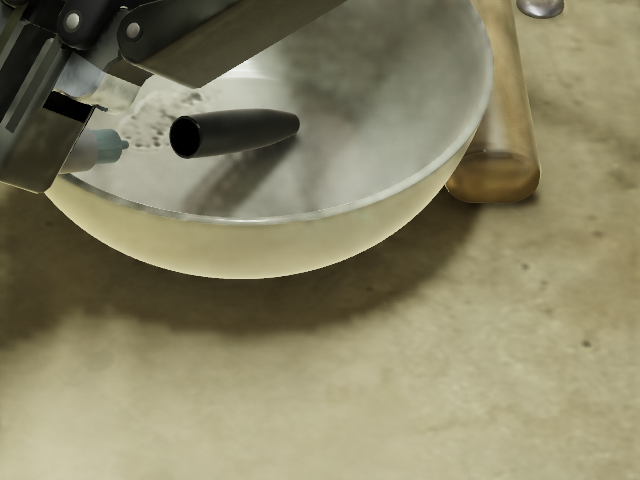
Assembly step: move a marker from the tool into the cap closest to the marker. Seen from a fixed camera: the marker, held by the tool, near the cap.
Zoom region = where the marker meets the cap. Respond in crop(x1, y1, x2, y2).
crop(20, 20, 250, 250)
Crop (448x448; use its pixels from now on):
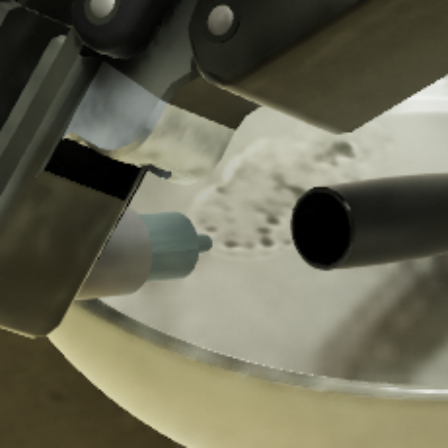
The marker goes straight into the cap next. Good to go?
Not yet. Tilt the marker's rear end 4° nearer to the camera, pivoting on its leading end. Shift the marker 5 mm further from the camera. Then push it straight in.
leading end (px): (209,242)
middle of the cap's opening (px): (321,228)
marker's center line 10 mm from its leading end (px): (157,247)
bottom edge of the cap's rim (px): (326,265)
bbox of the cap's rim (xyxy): [293, 191, 350, 265]
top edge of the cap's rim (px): (316,191)
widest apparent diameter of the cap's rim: 74 px
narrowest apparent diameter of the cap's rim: 56 px
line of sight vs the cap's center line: 40°
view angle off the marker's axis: 46°
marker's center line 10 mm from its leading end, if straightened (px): (161,249)
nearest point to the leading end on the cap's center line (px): (181,247)
